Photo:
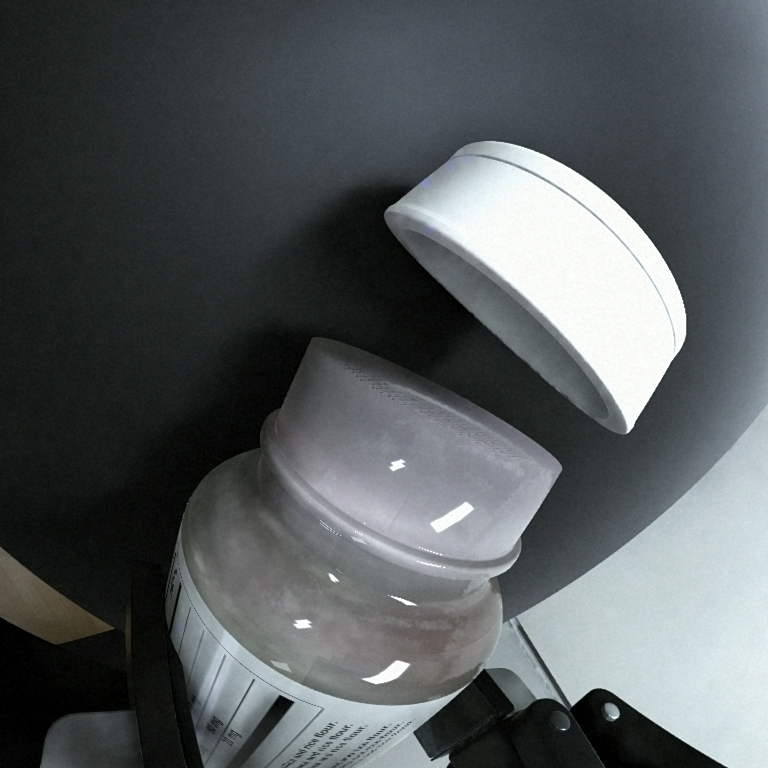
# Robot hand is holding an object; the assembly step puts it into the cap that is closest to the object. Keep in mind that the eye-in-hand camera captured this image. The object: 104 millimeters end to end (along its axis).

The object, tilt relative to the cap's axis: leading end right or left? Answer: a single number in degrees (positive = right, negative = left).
-15

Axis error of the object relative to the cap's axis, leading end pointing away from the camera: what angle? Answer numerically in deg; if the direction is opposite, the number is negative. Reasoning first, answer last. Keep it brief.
If it were straight, the object would be seen about 97° from end-on
It's seen about 96° from end-on
Its back end leans 97 - 96 = 1° toward the camera, so its leading end points away from the camera
=> 1

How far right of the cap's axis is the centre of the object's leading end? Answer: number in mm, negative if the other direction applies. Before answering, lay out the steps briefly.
Leading end at [440, 398], cap at [504, 324]
Gap along the axis ≈ 12.6 mm
Pushed straight in, it lands at [506, 324]
Its miss has a component of 1.9 px right
Scale that way ≈ 7.87 px/mm
Offset = 1.9 / 7.87 = 0.2 mm
=> 0.2

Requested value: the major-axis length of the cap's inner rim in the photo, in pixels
280 px

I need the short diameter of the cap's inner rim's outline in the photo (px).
40 px

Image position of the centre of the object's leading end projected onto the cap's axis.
[439, 395]

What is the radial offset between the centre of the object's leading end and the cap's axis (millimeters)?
1.6 mm
